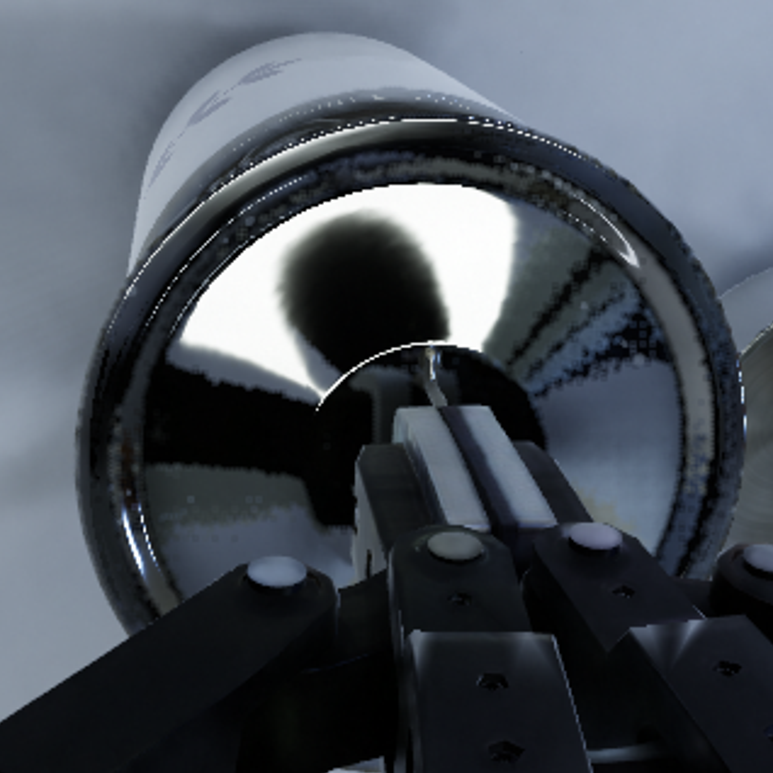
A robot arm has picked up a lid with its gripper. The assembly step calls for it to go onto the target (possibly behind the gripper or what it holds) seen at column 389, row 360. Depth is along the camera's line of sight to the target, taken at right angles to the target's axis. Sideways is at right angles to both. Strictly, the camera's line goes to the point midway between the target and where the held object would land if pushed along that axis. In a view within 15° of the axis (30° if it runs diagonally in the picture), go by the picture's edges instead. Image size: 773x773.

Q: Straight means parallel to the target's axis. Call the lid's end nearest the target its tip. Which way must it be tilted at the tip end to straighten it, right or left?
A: right
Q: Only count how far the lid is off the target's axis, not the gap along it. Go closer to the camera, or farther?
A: Closer.
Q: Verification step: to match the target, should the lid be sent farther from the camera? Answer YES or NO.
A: NO
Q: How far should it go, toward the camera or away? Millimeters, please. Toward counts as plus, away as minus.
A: +11.9 mm
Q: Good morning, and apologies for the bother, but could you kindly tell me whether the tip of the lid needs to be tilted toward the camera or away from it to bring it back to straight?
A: Toward
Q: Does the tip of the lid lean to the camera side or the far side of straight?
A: It leans to the far side, by 8°.
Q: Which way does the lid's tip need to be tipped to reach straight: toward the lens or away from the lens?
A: Toward the lens, by 8°.
